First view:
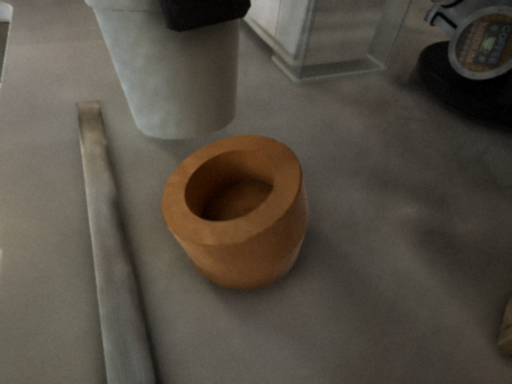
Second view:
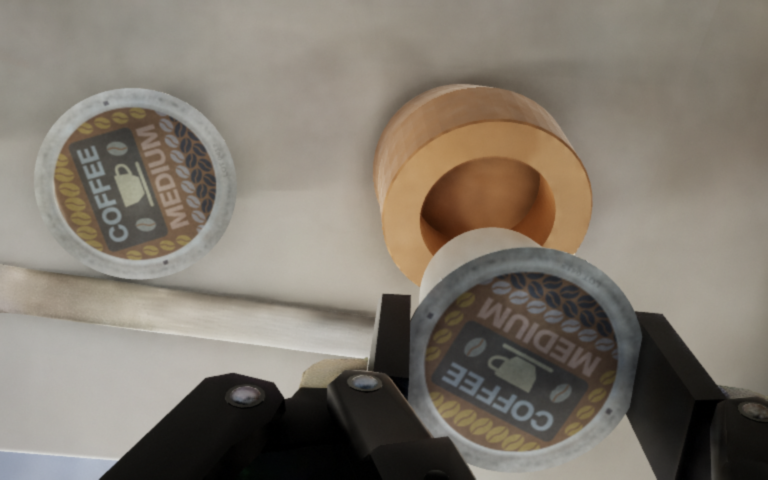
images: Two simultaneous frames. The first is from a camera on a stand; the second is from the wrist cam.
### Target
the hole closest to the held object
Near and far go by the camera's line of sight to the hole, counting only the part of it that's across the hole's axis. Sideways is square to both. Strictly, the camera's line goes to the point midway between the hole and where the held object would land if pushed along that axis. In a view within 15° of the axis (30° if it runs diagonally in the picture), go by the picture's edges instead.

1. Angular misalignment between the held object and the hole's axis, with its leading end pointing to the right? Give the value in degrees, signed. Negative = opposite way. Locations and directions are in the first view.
-15
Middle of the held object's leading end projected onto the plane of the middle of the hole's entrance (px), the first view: (217, 179)
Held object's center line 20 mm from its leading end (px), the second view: (501, 321)
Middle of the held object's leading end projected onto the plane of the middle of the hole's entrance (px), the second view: (468, 226)
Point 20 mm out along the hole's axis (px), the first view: (214, 149)
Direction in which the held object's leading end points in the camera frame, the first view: [0.02, 0.79, 0.61]
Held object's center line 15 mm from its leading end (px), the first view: (180, 75)
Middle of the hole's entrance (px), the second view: (487, 218)
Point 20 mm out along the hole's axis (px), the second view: (499, 254)
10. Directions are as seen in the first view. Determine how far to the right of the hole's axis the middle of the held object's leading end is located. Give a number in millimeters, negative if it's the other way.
-4.0
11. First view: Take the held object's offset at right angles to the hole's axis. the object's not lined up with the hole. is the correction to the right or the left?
to the right
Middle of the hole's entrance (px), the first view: (228, 182)
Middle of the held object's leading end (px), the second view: (488, 293)
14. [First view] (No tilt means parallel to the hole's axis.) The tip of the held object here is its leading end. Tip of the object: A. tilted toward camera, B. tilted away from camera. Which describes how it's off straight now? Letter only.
A
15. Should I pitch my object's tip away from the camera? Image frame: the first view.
Yes.
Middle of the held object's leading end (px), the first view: (187, 116)
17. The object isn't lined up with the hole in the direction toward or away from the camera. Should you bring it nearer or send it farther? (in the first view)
Nearer
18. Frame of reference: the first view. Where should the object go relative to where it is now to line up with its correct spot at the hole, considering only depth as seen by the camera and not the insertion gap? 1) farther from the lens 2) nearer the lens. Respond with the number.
2
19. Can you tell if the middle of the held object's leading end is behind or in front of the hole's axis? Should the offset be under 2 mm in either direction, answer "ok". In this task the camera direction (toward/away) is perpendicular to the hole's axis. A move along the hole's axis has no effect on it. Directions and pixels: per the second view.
ok
